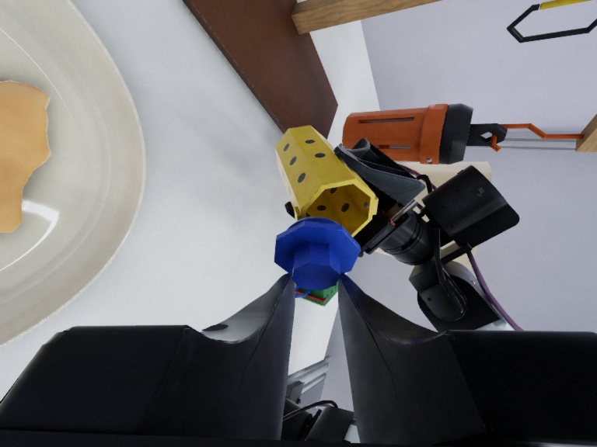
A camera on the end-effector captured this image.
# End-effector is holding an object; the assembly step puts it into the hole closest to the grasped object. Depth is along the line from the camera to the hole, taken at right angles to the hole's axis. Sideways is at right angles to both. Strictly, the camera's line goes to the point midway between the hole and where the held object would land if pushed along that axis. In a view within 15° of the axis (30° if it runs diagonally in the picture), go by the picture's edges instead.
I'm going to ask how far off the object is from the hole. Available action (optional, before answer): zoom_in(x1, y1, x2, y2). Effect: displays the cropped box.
zoom_in(200, 110, 430, 340)
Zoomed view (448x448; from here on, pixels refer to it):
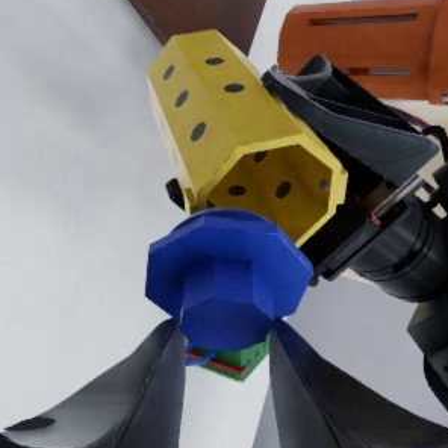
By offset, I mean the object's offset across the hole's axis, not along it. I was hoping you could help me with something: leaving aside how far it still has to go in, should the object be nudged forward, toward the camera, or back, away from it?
forward
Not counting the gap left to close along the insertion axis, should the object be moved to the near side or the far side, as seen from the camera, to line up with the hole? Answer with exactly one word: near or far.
near
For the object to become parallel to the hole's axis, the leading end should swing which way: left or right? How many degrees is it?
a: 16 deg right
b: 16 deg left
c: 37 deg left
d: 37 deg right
b
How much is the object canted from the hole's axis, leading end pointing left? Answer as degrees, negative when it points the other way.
-16
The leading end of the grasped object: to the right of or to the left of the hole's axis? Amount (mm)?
18.2 mm left
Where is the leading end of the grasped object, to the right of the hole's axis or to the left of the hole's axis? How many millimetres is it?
18.2 mm left
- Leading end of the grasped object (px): (225, 247)
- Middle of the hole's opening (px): (269, 204)
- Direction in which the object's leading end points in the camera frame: [0.05, -0.69, 0.72]
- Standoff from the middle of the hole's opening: 6.0 mm
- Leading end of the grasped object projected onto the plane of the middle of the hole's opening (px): (220, 235)
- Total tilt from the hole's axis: 16 deg
